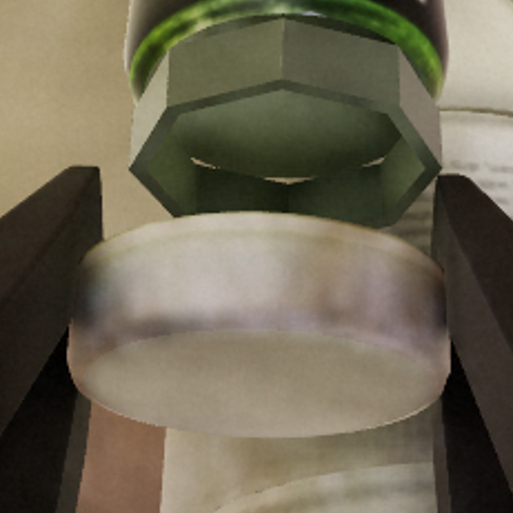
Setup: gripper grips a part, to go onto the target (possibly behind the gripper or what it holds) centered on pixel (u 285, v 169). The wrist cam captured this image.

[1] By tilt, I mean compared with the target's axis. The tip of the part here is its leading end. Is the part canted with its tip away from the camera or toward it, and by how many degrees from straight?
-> Tip toward the camera, 7°

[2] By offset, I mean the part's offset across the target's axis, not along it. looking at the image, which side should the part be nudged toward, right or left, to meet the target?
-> right

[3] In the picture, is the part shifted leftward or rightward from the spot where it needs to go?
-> It's shifted leftward.

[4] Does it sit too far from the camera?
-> Yes.
